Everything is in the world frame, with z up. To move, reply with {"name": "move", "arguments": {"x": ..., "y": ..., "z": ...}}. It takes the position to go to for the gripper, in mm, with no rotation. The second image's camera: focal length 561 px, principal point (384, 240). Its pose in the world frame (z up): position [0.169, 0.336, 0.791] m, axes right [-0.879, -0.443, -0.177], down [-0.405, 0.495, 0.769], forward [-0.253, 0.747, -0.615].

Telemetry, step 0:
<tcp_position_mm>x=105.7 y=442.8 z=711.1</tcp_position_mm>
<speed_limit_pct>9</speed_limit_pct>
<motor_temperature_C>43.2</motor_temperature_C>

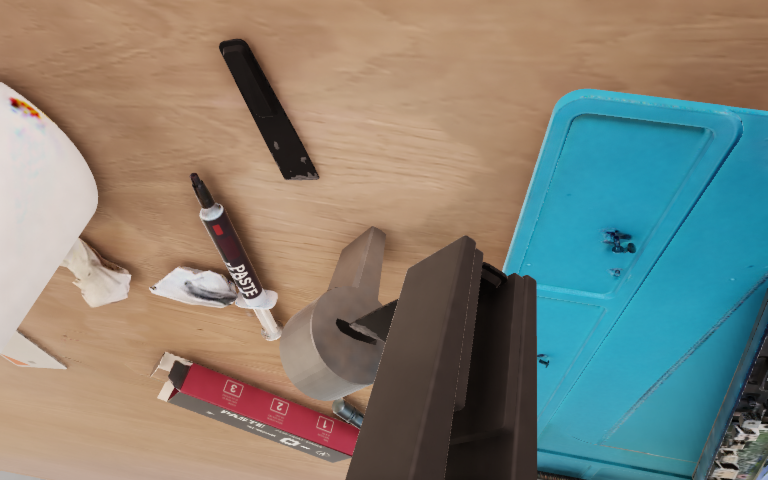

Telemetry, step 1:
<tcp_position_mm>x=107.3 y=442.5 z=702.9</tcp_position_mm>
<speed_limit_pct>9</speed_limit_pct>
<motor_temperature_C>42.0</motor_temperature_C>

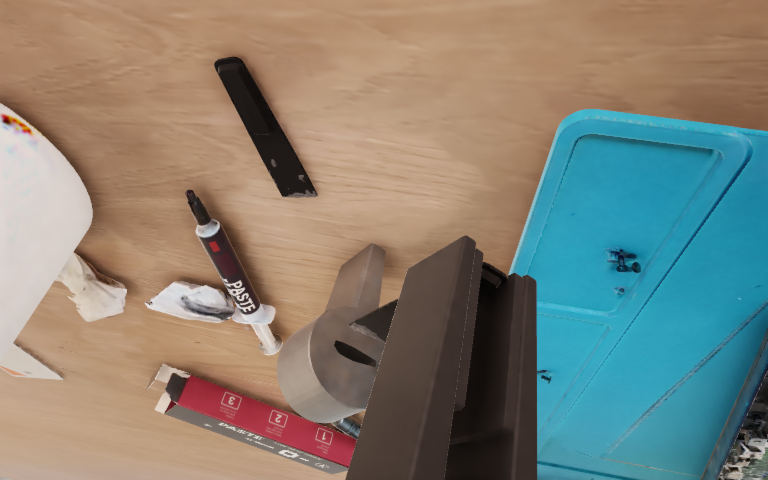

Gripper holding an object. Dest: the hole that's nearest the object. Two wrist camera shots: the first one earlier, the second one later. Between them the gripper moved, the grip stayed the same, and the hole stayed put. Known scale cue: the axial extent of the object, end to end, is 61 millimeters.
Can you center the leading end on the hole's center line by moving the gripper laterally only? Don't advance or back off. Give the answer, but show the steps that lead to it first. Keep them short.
Now at x=107.3 y=442.5 z=702.9
Move by x=-6.7 y=1.0 z=-0.9
x: 107.3 - 6.7 = 100.6
y: 442.5 + 1.0 = 443.5
z: 702.9 - 0.9 = 702.0
=> {"name": "move", "arguments": {"x": 100.6, "y": 443.5, "z": 702.0}}
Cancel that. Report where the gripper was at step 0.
x=105.7 y=442.8 z=711.1
